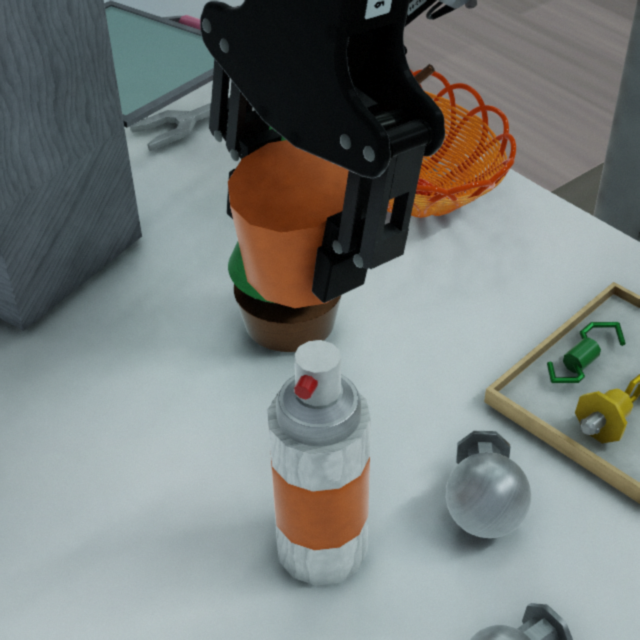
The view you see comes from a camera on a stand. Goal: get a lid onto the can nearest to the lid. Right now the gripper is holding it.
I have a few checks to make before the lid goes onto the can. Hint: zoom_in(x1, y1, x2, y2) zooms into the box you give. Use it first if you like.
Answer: zoom_in(140, 120, 470, 450)
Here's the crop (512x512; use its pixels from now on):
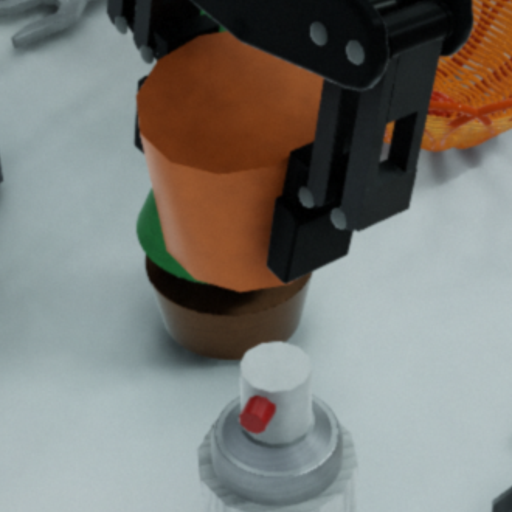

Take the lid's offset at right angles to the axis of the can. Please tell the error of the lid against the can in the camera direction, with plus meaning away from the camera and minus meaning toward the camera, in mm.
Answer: -2 mm

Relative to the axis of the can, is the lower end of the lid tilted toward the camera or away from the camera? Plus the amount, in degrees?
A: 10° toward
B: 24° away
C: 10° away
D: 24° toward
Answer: C

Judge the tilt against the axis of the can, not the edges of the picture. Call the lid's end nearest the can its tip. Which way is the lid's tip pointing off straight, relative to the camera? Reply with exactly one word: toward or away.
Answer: away
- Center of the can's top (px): [275, 366]
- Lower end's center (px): [254, 218]
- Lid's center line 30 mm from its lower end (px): [240, 130]
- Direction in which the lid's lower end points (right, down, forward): [0.09, 0.60, 0.80]
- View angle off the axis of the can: 45°
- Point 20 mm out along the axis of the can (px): [274, 308]
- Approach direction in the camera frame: [0.01, 0.73, 0.68]
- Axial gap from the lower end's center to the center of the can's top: 50 mm
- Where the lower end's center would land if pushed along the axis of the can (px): [259, 371]
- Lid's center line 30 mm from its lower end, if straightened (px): [250, 113]
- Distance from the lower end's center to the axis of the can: 5 mm
